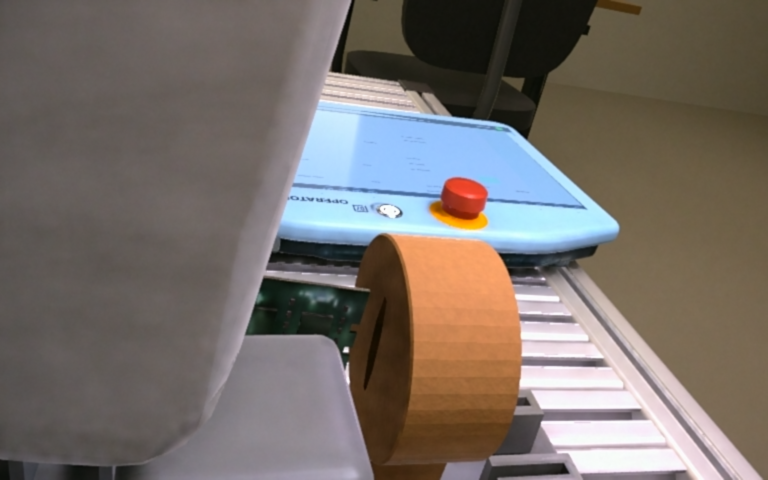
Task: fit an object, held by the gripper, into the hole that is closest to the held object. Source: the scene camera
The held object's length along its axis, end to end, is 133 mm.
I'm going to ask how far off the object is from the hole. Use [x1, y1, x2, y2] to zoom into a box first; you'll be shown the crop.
[200, 200, 420, 420]
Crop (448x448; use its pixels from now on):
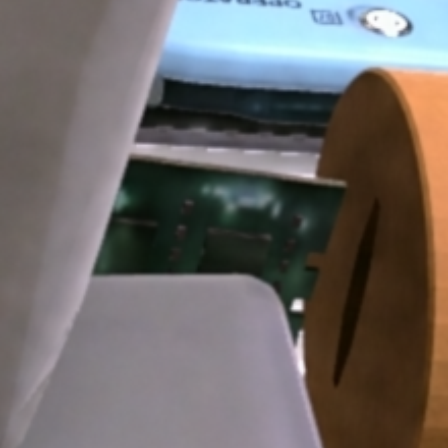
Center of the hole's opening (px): (355, 296)
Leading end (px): (318, 272)
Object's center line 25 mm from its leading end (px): (133, 252)
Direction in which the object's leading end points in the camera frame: [0.95, 0.15, 0.29]
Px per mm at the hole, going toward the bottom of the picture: 7.3
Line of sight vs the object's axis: 75°
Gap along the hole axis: 6.1 mm
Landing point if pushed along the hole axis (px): (361, 273)
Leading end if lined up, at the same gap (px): (312, 295)
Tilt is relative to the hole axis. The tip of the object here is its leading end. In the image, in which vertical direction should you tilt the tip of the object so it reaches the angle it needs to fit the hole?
Up
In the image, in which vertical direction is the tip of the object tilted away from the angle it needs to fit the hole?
Down
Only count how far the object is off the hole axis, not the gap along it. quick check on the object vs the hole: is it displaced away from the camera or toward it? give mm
toward the camera, 3.0 mm
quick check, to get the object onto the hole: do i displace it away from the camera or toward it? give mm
away from the camera, 3.0 mm
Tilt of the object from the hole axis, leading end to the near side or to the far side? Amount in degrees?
Far side, 1°
